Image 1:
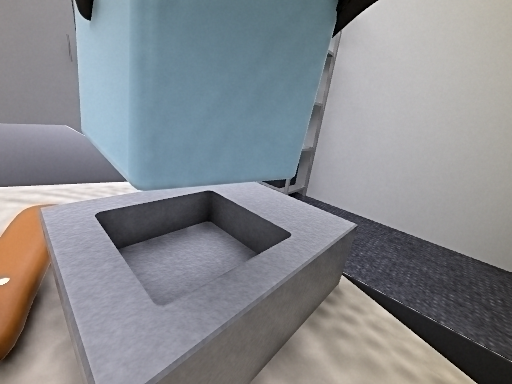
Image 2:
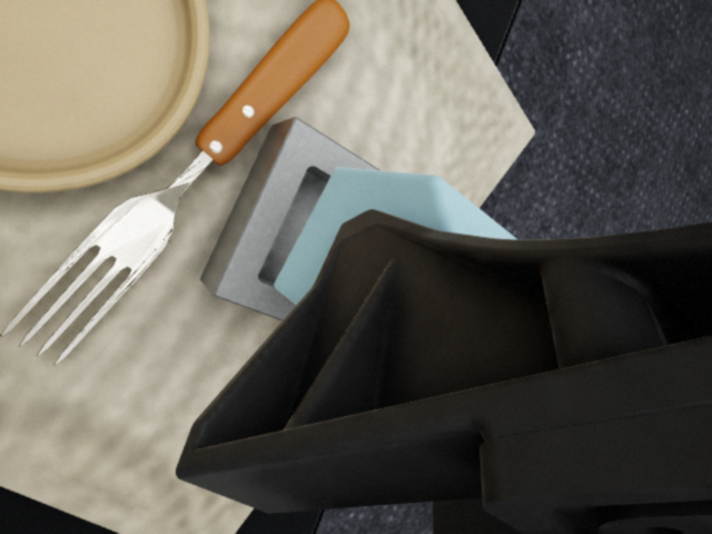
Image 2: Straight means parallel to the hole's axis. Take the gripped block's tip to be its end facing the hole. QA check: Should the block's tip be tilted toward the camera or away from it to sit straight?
The tip should be tilted 3.6° away from the camera.
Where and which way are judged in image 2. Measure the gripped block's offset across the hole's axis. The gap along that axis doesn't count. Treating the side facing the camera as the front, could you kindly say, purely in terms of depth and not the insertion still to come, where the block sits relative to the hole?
In front of it
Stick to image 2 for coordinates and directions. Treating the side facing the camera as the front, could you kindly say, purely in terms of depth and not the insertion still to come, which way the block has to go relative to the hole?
Toward the back
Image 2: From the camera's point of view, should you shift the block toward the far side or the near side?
The far side
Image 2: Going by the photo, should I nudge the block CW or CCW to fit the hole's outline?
Nudge it 2.6° CCW.
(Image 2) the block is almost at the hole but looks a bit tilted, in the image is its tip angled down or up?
its tip is angled up.
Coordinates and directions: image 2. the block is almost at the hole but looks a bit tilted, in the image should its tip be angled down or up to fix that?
its tip should be angled down.
